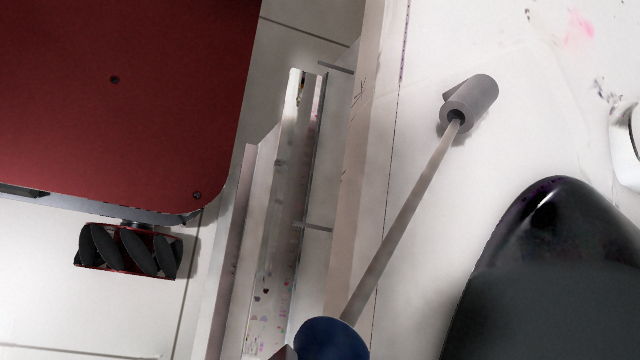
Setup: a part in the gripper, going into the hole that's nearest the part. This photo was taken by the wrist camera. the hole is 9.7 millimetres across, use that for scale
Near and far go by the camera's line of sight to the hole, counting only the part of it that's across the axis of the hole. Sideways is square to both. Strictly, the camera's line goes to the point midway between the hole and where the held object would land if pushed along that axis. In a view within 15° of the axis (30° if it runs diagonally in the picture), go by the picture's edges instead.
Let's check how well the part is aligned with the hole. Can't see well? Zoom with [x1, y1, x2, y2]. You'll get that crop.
[400, 70, 500, 170]
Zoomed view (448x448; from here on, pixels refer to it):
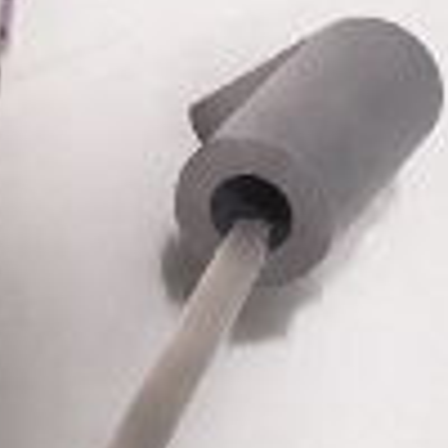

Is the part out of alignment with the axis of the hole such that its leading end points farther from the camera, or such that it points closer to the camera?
farther

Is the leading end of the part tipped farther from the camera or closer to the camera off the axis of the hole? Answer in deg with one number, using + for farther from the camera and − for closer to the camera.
8

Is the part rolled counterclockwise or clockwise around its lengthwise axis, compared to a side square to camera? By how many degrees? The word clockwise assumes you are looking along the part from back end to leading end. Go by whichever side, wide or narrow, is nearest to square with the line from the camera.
Unclear from this view: probably between 1° clockwise and 27° counterclockwise. I'd look again from closer, or from another side.

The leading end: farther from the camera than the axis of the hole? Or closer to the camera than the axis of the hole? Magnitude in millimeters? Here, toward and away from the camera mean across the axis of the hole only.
2.0 mm closer

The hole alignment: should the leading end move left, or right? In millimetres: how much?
1.3 mm left

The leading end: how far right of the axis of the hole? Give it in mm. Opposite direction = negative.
1.3

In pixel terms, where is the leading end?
(259,221)

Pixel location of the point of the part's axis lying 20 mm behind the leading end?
(216,301)

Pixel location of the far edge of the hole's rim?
(226,241)

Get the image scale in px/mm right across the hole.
9.1

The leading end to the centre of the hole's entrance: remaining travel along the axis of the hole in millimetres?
3.0 mm

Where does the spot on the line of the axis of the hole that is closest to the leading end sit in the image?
(240,226)

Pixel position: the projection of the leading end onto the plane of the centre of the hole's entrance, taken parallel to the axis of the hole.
(270,210)
